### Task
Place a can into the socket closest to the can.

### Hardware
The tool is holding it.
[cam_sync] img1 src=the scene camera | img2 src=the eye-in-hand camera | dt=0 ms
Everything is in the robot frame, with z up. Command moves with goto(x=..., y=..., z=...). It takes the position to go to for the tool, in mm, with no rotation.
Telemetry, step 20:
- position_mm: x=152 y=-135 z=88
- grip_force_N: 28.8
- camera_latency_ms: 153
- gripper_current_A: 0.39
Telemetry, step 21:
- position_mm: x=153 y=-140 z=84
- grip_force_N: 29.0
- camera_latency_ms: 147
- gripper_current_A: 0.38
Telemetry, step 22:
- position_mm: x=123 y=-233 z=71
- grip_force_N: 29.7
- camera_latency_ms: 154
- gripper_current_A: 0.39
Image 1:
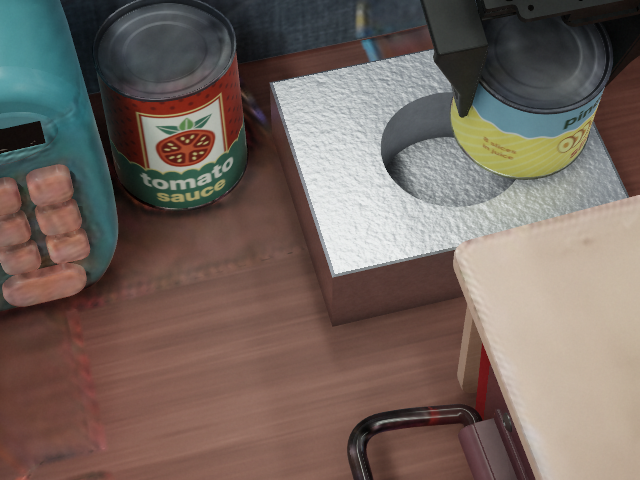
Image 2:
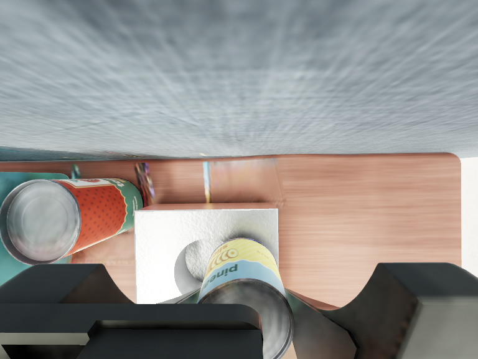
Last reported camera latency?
154 ms
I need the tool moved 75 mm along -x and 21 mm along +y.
goto(x=48, y=-212, z=71)
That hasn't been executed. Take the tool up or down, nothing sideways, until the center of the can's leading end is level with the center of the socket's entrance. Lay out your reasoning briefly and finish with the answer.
Now at x=123 y=-233 z=71
Move by x=0 y=0 z=-5
x: 123 + 0 = 123
y: -233 + 0 = -233
z: 71 - 5 = 66
Answer: goto(x=123, y=-233, z=66)
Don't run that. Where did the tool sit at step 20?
x=152 y=-135 z=88
